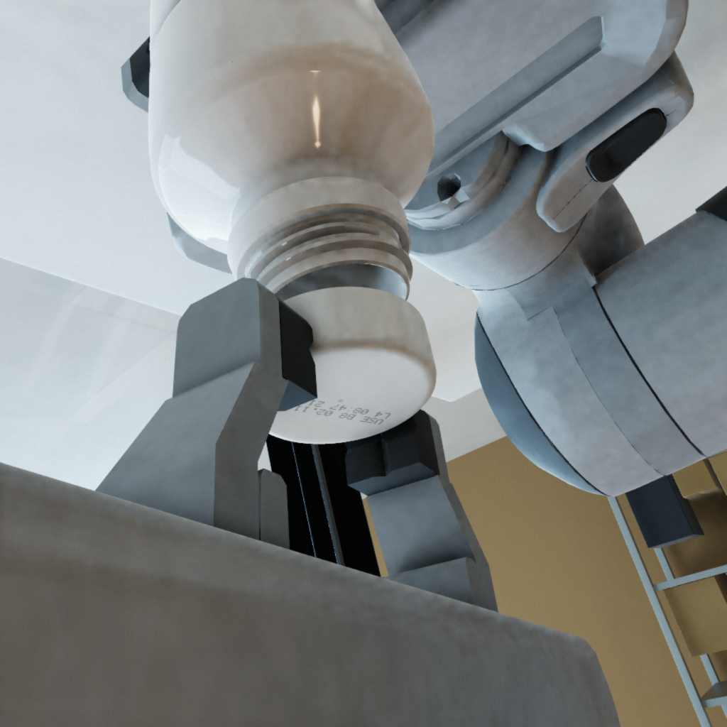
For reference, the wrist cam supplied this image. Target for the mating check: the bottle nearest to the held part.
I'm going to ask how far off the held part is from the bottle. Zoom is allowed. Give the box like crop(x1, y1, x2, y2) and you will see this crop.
crop(180, 220, 460, 500)
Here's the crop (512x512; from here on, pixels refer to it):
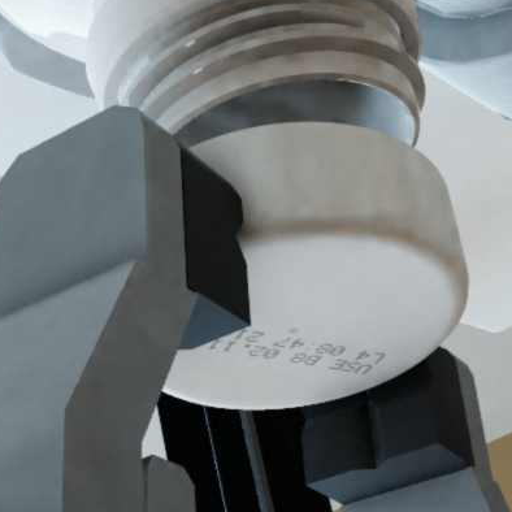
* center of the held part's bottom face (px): (280, 232)
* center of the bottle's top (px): (284, 160)
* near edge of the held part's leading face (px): (252, 123)
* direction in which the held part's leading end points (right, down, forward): [-0.16, -0.82, 0.55]
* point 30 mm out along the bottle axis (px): (347, 402)
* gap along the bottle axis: 8.8 mm
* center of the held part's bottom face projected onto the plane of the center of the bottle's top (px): (263, 166)
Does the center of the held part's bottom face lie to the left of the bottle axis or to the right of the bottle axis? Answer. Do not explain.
left
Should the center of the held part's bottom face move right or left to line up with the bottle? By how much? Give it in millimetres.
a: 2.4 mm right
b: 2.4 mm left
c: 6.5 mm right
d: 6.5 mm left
a
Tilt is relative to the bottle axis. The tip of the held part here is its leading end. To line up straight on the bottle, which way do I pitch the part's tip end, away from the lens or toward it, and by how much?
Toward the lens, 8°
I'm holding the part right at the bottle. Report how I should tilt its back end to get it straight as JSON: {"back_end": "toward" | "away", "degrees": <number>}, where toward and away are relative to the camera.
{"back_end": "away", "degrees": 8}
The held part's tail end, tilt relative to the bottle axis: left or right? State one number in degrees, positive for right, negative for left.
-4
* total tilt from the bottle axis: 9°
